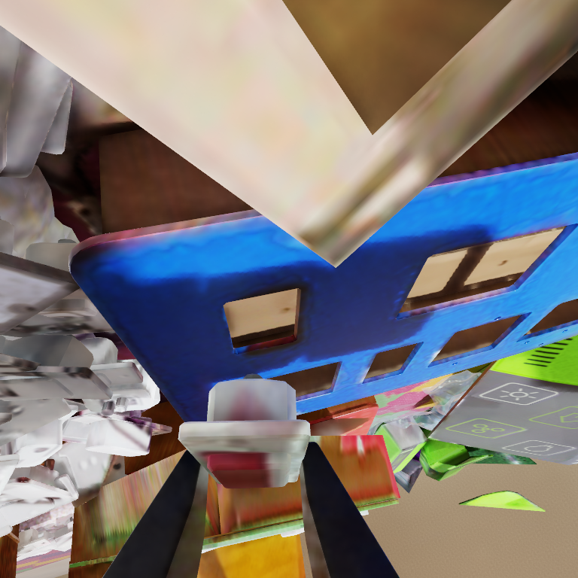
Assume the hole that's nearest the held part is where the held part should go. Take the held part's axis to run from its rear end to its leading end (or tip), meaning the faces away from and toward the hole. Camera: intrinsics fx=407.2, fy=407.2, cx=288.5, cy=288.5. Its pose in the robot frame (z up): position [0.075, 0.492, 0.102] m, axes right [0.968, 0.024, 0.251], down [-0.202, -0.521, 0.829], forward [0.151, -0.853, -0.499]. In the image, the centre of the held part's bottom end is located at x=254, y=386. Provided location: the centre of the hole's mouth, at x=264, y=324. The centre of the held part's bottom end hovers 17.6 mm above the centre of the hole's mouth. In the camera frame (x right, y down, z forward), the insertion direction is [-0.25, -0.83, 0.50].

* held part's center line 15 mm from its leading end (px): x=253, y=448
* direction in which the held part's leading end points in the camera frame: [-0.03, -0.84, 0.54]
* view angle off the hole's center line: 63.9 deg
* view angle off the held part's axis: 70.8 deg
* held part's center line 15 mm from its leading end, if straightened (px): x=267, y=446
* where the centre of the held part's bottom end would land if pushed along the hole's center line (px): x=241, y=325
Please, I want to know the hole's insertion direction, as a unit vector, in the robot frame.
[0.00, 0.00, -1.00]
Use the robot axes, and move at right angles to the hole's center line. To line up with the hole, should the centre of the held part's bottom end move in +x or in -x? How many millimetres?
6.5 mm +x
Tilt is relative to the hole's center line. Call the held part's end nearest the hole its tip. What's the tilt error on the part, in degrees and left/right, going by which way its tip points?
12.6° right
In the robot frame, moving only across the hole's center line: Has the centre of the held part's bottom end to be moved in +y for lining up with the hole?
no
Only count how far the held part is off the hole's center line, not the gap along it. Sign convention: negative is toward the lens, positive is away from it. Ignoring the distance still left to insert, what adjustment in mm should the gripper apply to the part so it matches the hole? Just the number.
2.7
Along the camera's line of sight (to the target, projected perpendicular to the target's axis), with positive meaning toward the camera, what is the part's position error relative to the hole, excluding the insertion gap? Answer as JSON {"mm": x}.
{"mm": 2.7}
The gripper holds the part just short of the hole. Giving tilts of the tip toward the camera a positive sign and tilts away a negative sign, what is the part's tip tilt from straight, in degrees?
-1.8°
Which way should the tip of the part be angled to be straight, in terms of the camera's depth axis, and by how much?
Toward the camera, 1.8°
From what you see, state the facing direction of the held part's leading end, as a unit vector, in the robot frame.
[0.22, -0.02, -0.98]
